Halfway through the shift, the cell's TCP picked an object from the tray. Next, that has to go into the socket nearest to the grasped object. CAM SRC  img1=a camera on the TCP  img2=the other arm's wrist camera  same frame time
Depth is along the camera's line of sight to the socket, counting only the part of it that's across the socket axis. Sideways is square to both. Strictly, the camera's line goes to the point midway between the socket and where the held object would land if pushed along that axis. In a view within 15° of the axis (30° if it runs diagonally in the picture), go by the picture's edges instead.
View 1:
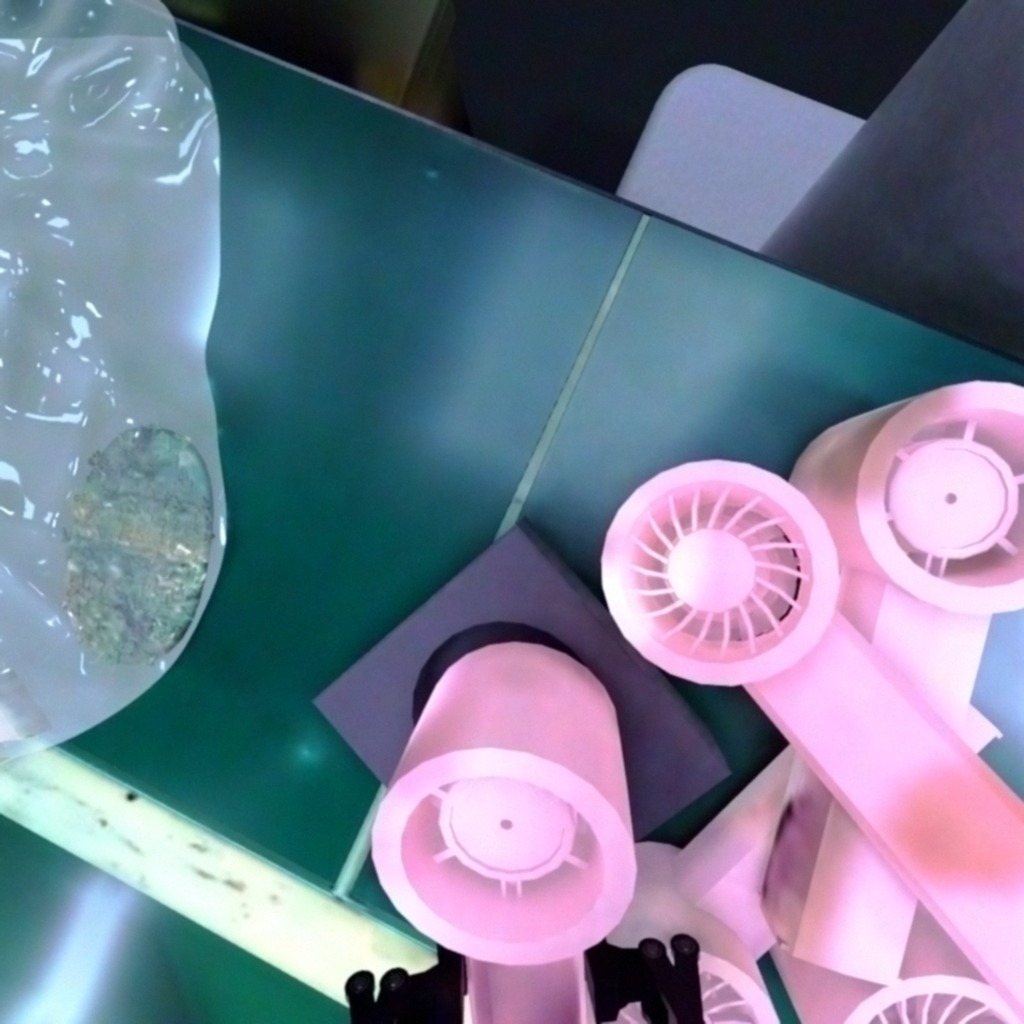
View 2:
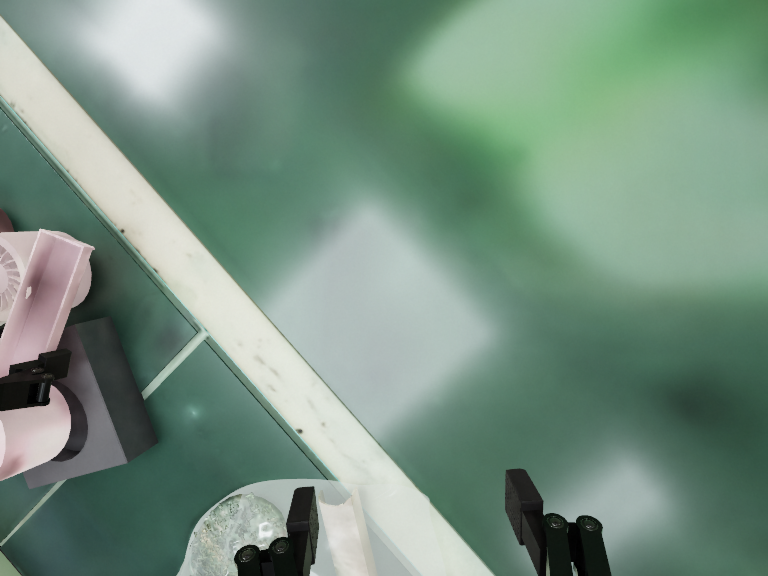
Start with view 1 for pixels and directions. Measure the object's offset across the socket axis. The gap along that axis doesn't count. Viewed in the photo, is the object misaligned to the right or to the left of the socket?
Right
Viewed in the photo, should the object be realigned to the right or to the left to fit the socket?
Left
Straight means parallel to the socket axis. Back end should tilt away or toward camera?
toward
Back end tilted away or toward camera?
away
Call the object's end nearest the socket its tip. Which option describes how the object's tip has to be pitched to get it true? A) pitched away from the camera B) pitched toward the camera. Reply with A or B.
A
